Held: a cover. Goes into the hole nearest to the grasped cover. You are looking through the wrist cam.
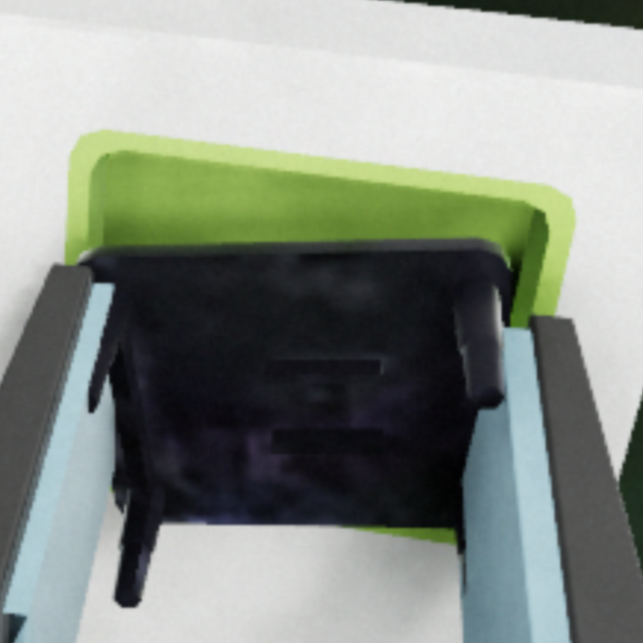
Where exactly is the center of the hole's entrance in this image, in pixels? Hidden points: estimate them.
[296, 350]
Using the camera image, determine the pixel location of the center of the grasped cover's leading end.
[298, 383]
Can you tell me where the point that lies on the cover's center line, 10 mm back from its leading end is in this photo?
[293, 451]
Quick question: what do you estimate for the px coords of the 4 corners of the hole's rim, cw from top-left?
[90, 145], [557, 204], [482, 534], [75, 473]
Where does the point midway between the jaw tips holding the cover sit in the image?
[296, 398]
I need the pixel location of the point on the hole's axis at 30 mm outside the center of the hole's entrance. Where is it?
[277, 535]
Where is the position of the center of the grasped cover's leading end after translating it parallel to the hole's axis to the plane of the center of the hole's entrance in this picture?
[300, 356]
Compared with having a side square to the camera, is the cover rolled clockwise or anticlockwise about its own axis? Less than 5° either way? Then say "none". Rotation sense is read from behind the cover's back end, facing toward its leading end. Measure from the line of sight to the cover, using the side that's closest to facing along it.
Anticlockwise
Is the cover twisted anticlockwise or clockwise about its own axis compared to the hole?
Anticlockwise
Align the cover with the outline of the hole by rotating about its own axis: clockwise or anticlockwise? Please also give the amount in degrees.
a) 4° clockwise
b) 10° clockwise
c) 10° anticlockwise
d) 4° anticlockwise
b
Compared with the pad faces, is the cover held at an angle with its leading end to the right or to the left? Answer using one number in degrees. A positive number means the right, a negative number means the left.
0
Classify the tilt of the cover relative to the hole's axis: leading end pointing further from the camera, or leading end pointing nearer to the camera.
Nearer
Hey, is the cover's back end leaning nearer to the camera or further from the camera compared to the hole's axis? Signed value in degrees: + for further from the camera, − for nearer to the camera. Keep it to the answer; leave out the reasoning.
+8
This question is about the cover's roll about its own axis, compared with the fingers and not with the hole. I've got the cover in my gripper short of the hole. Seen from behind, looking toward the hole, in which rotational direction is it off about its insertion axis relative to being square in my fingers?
Counter-clockwise
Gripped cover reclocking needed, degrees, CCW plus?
-9°
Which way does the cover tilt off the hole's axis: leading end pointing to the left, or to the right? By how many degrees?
1° left
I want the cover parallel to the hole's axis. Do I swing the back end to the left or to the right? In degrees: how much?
1° left
